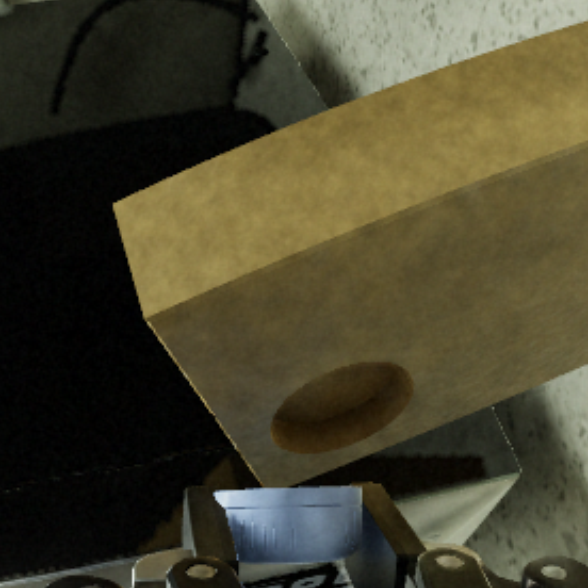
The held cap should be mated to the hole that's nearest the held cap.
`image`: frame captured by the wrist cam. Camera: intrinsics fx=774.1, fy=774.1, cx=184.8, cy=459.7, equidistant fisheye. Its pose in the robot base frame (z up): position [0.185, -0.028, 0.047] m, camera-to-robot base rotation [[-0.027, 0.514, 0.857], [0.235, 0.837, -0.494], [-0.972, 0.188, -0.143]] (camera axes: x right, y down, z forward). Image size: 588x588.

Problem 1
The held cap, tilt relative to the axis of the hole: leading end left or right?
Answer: right
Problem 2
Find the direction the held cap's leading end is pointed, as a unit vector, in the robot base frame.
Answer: [-0.45, -0.88, -0.18]
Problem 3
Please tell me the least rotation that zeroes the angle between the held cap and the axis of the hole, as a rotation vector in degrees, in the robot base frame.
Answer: [-10, 0, 27]
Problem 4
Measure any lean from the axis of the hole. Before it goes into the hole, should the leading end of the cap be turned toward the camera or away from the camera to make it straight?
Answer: away
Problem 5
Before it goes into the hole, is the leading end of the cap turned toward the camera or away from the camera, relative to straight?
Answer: toward
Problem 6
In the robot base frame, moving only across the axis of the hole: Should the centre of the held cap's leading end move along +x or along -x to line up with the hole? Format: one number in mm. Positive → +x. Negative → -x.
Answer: -3.8
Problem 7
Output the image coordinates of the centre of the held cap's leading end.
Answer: (287, 489)
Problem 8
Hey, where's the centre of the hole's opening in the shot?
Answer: (342, 410)
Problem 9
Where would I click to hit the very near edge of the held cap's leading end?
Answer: (270, 487)
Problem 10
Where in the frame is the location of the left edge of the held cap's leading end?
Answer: (212, 491)
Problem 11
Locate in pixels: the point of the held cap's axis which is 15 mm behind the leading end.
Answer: (288, 559)
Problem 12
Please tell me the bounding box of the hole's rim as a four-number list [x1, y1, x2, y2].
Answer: [270, 361, 414, 453]
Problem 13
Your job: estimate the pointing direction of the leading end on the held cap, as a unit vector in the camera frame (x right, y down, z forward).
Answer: [-0.02, -1.00, 0.07]
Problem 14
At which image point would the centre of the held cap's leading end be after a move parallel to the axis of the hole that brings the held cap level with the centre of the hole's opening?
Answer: (267, 433)
